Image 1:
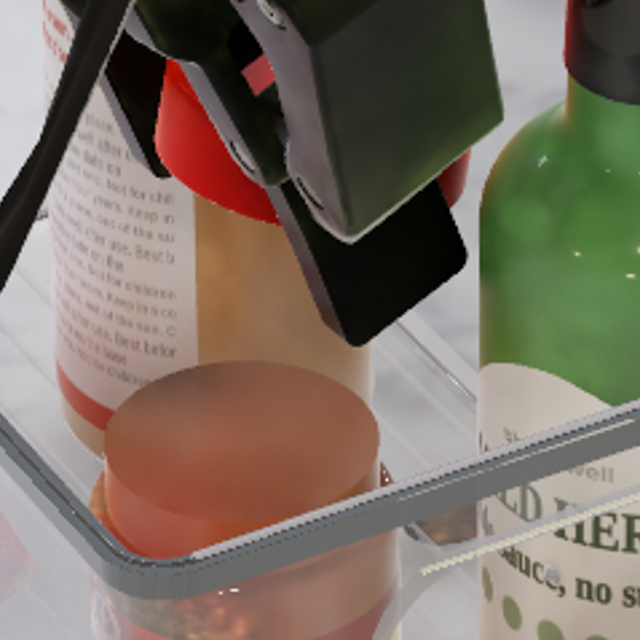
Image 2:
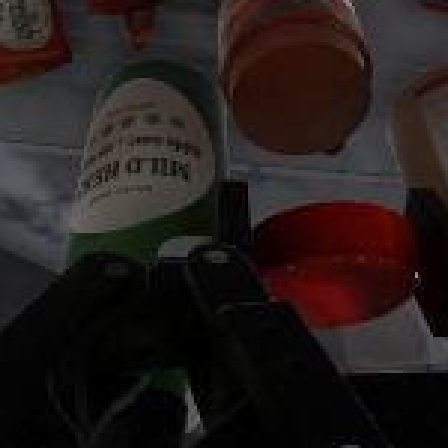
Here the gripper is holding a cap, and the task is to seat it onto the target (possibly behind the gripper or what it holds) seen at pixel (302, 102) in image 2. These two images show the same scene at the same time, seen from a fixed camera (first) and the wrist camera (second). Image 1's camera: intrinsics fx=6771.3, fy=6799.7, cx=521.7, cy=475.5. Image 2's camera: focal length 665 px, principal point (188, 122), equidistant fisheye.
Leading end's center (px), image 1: (310, 160)
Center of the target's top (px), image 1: (241, 439)
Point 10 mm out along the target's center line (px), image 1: (239, 382)
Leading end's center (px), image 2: (326, 249)
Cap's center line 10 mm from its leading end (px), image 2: (330, 285)
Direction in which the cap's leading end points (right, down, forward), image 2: [0.02, -0.76, 0.65]
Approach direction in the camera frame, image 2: [0.02, -0.63, 0.78]
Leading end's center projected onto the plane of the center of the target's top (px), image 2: (308, 144)
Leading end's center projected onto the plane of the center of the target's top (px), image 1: (315, 392)
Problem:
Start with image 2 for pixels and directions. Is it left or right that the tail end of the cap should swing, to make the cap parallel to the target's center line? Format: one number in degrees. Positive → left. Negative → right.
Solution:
-3
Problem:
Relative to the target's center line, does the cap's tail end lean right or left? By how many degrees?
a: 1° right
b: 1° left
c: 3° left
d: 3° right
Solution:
c
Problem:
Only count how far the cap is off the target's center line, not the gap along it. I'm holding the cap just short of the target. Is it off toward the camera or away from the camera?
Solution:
It's off away from the camera.
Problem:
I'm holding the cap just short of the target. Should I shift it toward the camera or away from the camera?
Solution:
I should shift it toward the camera.
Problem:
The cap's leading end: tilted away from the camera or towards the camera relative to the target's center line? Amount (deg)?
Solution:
Towards, 11°
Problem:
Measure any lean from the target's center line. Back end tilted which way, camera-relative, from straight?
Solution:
Away from the camera.
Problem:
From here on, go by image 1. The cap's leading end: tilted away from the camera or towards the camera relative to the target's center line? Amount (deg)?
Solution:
Towards, 6°
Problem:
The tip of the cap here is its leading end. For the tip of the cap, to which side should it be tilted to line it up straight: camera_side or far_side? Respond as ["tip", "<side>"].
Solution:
["tip", "far_side"]
